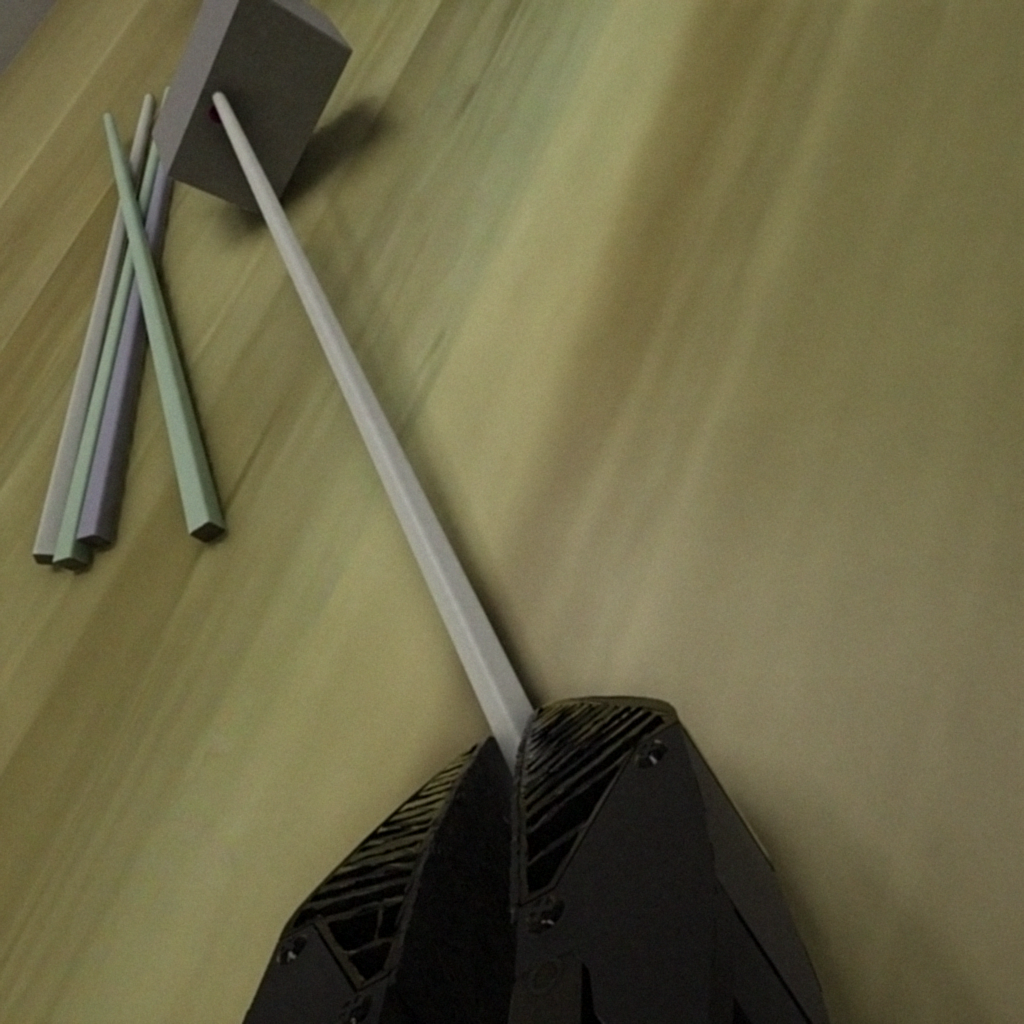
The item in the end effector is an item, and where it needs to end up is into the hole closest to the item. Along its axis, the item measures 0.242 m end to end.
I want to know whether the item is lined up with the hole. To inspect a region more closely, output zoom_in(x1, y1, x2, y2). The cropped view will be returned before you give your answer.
zoom_in(140, 30, 270, 160)
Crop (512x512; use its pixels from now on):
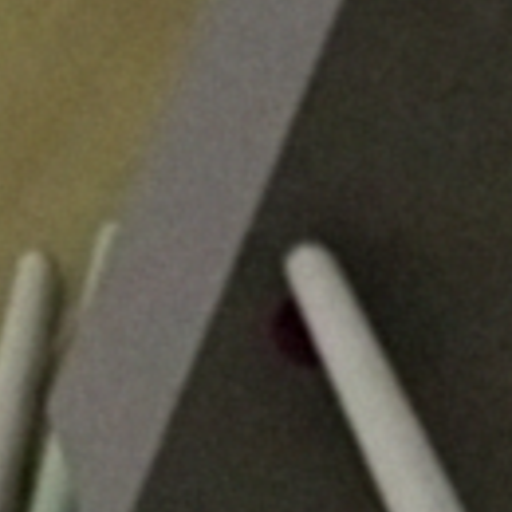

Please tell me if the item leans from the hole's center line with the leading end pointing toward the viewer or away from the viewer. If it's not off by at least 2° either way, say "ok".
toward

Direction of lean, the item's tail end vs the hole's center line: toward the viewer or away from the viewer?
away

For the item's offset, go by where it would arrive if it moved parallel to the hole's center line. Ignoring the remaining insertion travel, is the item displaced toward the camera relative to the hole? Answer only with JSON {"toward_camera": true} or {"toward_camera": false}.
{"toward_camera": true}

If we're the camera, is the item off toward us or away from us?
toward us

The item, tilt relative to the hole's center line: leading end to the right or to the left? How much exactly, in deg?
0°

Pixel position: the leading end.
(308, 262)

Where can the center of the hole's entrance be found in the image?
(306, 331)

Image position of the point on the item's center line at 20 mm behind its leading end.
(378, 410)

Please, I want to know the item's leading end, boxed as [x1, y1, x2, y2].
[283, 238, 334, 286]

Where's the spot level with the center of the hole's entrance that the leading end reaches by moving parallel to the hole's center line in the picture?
(305, 255)

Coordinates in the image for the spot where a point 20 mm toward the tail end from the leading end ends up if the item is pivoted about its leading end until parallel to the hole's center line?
(360, 373)
